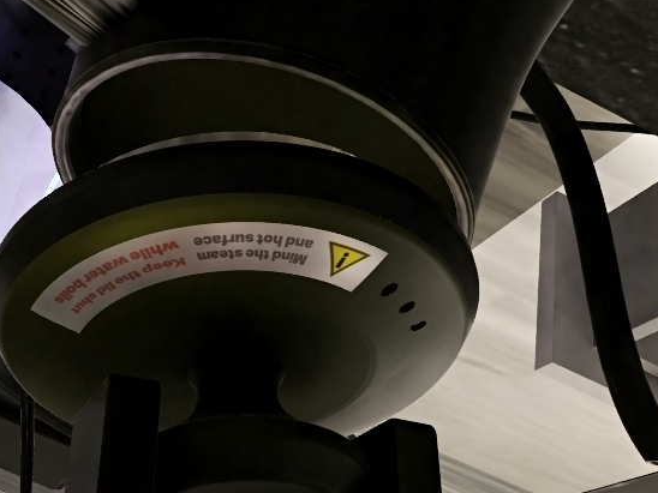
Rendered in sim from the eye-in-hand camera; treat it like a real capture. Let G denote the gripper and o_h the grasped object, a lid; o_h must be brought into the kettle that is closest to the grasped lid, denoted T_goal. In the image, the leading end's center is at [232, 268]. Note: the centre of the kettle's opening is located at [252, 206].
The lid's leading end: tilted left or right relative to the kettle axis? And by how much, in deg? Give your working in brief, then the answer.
Leading end at [232, 268]
30 mm back along its center line: [238, 425]
If it were straight, that would be at [183, 428]
The difference has a component of 51.3 px right
At about 6.44 px/mm, that's 51.3 / 6.44 = 8.0 mm
Its rear end leans asin(8.0 / 30) = 15° that way, so its leading end points left
=> left, 15 degrees
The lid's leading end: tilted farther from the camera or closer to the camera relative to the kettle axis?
farther
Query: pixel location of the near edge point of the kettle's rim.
[294, 73]
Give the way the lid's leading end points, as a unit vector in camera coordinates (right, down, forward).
[-0.04, -0.70, 0.71]
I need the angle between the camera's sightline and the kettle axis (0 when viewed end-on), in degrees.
56 degrees
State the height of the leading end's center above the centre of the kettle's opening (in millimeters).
14.7 mm
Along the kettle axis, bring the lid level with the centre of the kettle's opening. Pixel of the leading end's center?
[252, 204]
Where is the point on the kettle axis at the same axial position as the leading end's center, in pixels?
[233, 271]
